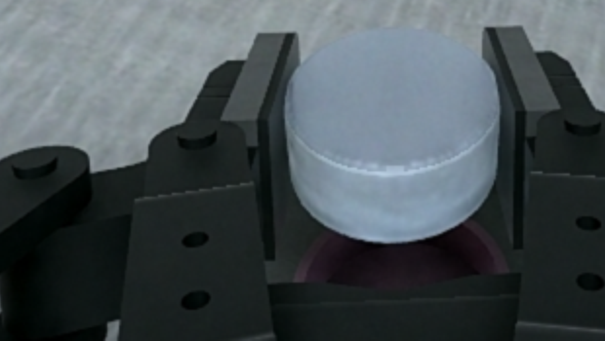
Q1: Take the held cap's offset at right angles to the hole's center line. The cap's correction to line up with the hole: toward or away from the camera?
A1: Toward

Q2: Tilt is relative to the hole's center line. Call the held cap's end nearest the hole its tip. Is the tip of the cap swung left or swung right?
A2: It's swung left.
